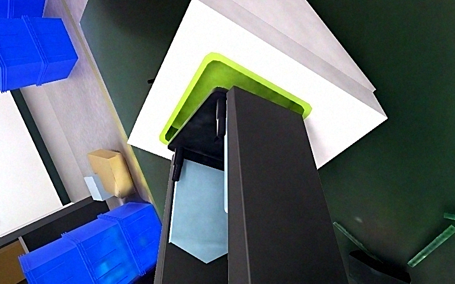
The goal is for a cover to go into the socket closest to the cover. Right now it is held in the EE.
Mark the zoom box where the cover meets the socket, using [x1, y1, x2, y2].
[90, 0, 360, 270]
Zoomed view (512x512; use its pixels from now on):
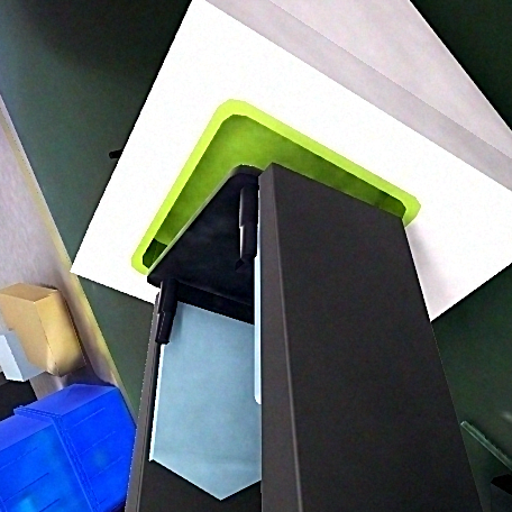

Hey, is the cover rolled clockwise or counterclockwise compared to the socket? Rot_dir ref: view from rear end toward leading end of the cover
clockwise

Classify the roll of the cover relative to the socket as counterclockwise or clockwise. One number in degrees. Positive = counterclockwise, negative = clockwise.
-2

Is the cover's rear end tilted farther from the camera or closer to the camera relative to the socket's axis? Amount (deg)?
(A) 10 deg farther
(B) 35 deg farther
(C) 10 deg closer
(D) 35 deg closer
A

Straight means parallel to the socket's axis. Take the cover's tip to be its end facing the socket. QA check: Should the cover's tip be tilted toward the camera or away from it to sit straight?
The tip should be tilted 10° away from the camera.

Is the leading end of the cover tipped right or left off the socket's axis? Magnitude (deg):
left, 1 deg

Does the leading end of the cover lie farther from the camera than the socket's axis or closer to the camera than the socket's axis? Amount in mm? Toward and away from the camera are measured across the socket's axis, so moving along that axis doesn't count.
closer, 0.1 mm
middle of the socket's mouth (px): [265, 238]
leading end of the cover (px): [265, 255]
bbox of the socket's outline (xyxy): [137, 106, 413, 326]
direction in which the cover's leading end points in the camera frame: [0.03, -0.83, 0.56]
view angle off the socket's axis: 42 deg
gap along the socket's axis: 5.7 mm
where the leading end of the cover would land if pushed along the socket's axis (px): [266, 238]
